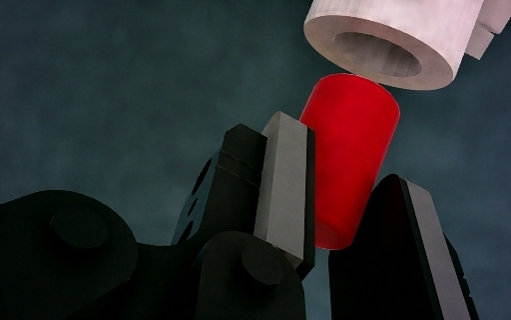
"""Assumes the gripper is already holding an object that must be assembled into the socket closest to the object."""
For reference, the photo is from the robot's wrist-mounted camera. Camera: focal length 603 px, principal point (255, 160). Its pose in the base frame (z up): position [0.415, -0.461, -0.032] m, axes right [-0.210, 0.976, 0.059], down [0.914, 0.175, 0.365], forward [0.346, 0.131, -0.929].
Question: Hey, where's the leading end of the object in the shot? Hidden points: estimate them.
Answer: (358, 99)
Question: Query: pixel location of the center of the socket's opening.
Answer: (376, 55)
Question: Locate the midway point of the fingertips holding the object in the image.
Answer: (322, 212)
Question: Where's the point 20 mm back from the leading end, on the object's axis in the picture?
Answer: (321, 185)
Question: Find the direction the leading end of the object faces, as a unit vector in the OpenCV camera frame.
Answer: [0.40, -0.83, 0.39]
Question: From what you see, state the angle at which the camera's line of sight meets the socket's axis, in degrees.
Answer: 69.3°
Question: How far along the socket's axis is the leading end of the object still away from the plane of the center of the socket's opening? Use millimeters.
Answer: 10 mm
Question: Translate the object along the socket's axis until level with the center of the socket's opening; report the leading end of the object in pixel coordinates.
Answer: (375, 55)
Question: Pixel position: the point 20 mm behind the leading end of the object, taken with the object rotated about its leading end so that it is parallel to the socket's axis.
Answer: (321, 193)
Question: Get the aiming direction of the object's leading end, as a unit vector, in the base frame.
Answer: [-0.71, 0.29, -0.64]
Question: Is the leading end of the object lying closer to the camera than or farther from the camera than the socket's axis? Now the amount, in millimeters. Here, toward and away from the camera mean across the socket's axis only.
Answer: 0 mm
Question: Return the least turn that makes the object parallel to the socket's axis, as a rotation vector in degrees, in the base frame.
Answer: [1, 14, 6]
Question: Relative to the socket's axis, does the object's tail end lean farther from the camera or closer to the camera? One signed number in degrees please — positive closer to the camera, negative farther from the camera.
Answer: 15.5
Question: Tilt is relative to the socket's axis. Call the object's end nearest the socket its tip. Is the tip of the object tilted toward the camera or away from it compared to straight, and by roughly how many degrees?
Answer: Away from the camera, 15.5°
